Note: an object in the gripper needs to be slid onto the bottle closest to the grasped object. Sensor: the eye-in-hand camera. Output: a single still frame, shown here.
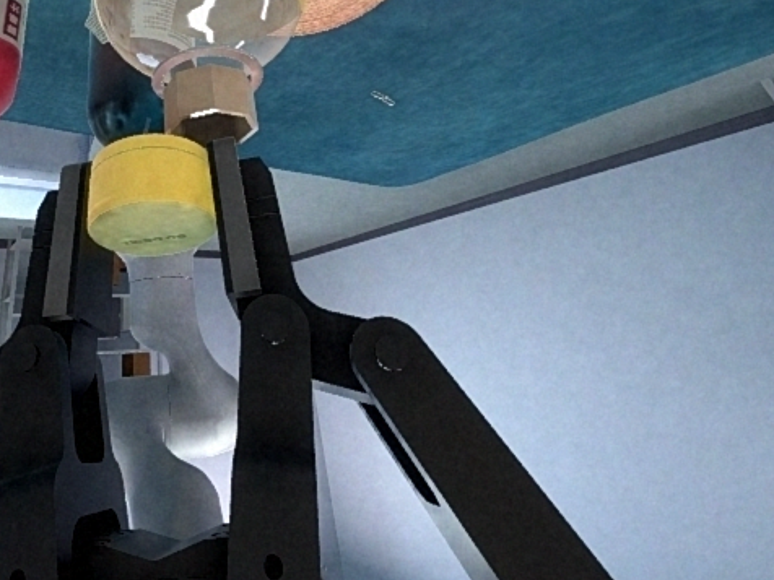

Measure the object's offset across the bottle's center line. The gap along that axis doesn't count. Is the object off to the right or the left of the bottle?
It's off to the left.

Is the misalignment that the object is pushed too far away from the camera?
No

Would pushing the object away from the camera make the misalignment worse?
No

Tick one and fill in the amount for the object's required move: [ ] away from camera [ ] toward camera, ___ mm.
Away from camera, 3.2 mm

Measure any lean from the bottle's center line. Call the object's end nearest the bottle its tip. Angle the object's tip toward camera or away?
toward

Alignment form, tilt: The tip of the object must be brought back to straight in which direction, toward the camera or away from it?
The tip must be brought back 10.3° toward the camera.

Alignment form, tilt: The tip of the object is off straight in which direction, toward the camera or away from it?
The tip is off straight by 10.3° away from the camera.
